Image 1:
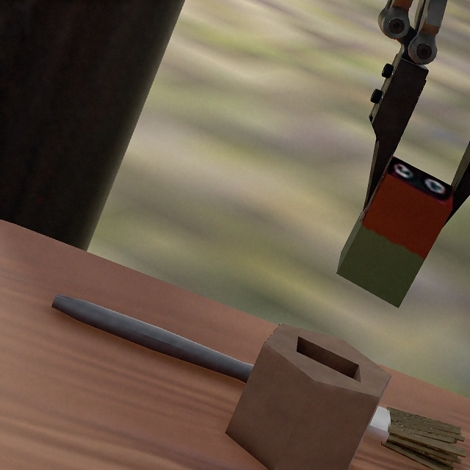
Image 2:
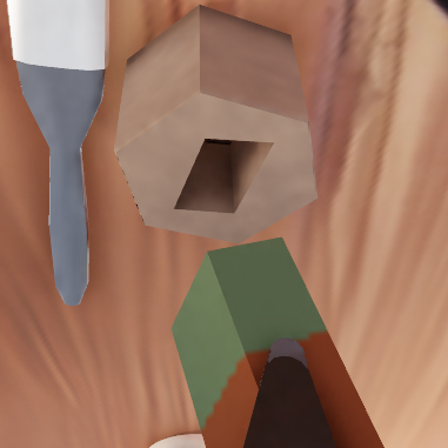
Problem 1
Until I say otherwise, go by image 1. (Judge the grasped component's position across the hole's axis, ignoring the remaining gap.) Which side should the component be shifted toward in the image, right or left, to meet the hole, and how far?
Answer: Left, 1.7 mm
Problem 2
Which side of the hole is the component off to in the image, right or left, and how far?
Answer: Right, 1.7 mm
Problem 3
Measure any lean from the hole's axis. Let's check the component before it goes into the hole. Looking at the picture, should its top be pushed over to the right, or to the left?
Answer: Left
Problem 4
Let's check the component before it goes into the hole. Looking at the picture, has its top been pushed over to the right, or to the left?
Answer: Right
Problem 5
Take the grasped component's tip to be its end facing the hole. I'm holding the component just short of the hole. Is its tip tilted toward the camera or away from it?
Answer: Away from the camera.
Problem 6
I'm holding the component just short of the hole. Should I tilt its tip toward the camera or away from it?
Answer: Toward the camera.
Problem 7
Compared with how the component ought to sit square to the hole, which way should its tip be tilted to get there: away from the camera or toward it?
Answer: Toward it
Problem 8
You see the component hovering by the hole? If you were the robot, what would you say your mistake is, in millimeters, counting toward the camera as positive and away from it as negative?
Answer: -1.0 mm
